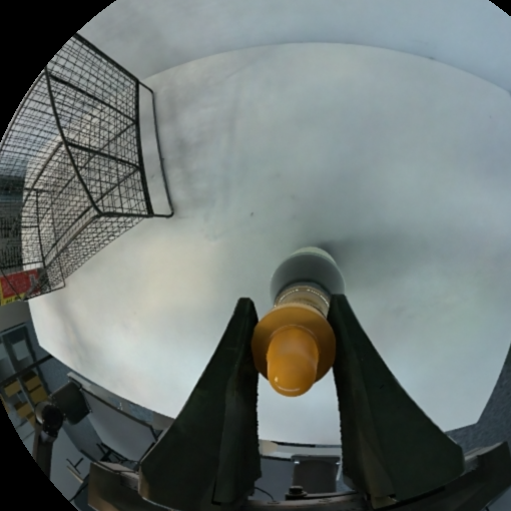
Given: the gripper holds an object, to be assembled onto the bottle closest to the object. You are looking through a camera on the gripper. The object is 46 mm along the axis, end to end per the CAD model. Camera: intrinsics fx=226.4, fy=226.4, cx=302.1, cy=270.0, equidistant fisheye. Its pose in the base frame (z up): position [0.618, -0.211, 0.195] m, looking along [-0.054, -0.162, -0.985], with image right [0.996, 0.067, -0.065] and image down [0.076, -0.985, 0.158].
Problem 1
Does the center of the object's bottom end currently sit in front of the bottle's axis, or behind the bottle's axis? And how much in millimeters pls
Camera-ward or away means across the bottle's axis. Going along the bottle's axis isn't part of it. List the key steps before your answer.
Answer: Leading end at [293, 337], bottle at [300, 330]
Gap along the axis ≈ 5.0 mm
Pushed straight on, it lands at [295, 332]
Its miss has a component of 3.8 px away from the viewer
Scale that way ≈ 2.05 px/mm
Offset = 3.8 / 2.05 = 1.9 mm
Final answer: 1.9 mm behind
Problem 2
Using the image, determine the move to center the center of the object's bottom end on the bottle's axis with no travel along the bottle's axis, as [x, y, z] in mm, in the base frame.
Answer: [2.1, 1.6, 0.0]
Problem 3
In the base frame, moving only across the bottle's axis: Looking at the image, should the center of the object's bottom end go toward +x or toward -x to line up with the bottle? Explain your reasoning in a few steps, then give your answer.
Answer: Move to the right ≈ 1.9 mm, along [0.99, -0.13, 0.00]
Move away from the viewer ≈ -1.9 mm, along [-0.13, -0.99, 0.00]
x: 1.9 × 0.99 + -1.9 × -0.13 = 2.1 mm
Final answer: +x
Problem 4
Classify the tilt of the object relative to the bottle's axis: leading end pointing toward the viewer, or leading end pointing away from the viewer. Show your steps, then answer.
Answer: Leading end at [293, 337]
30 mm back along its center line: [292, 360]
If it were straight, that would be at [283, 380]
The difference has a component of 19.8 px toward the viewer
At about 2.69 px/mm, that's 19.8 / 2.69 = 7.4 mm
Its tail end leans asin(7.4 / 30) = 14° that way, so its leading end points away from the viewer
Final answer: away
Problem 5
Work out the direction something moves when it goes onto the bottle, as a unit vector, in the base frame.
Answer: [0.00, 0.00, -1.00]
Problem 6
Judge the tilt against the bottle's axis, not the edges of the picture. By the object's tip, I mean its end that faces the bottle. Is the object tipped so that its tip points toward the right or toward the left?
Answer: Its tip points toward the left.
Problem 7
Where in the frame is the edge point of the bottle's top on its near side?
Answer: [305, 303]
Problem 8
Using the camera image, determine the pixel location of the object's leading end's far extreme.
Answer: [287, 371]
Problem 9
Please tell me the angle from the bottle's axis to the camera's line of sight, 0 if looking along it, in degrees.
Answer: 25
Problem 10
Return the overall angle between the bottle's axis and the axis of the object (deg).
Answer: 14
